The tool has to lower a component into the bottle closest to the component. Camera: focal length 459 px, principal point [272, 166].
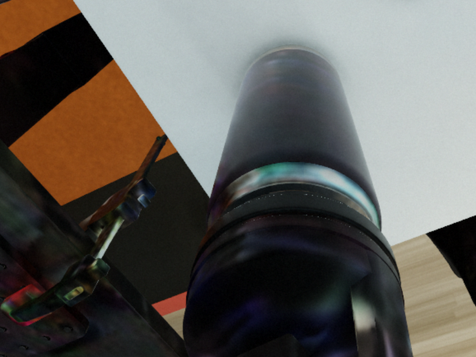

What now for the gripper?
Move the component 12.9 mm further from the camera. Then push it straight in.

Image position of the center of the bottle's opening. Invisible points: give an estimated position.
[293, 255]

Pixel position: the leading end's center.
[294, 265]

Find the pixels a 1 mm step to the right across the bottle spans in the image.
2.2

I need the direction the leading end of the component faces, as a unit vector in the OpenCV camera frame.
[0.05, -0.47, 0.88]

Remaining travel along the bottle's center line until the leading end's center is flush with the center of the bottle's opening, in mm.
21.5 mm

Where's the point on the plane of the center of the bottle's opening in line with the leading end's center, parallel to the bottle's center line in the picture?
[293, 232]

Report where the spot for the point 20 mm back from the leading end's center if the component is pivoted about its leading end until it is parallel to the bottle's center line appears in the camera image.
[294, 303]

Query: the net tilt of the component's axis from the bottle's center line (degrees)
2 degrees
